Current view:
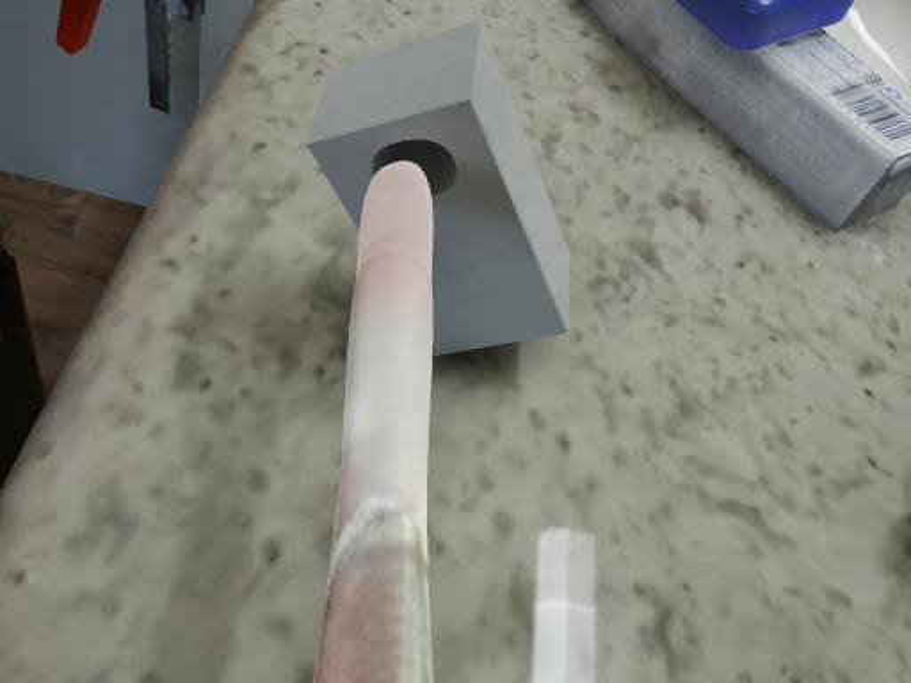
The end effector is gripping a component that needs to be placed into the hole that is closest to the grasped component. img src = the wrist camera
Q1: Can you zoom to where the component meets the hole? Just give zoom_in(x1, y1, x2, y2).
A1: zoom_in(310, 120, 560, 370)
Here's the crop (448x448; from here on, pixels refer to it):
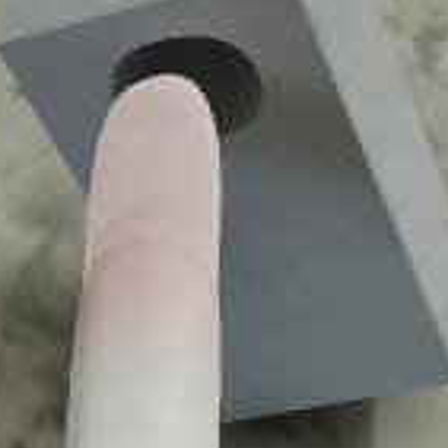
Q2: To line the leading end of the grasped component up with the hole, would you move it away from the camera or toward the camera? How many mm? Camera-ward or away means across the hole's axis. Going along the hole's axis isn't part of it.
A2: toward, 0.6 mm
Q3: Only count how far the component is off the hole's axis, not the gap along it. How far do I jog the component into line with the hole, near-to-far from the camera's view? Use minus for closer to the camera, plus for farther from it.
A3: -0.6 mm
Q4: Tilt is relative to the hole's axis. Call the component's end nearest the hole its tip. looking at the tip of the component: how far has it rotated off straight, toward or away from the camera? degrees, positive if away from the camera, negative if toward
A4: +4.6°
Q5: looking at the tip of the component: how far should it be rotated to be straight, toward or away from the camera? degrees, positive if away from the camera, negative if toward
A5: -4.6°
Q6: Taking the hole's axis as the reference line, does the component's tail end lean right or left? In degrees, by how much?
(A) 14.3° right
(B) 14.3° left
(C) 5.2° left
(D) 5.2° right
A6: D
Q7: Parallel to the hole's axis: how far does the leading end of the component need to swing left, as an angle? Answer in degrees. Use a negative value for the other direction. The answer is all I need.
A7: -5.2
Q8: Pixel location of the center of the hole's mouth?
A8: (187, 91)
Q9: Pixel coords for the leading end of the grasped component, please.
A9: (160, 95)
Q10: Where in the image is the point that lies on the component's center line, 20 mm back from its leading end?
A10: (153, 226)
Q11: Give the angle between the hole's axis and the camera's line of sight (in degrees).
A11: 38.9°
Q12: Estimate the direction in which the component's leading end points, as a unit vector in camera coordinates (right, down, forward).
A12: [-0.01, -0.72, 0.69]
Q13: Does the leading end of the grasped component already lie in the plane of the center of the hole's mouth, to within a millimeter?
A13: yes
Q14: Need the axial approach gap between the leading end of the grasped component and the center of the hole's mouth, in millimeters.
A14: 0.7 mm
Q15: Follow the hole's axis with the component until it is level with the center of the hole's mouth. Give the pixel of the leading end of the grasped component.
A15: (161, 90)
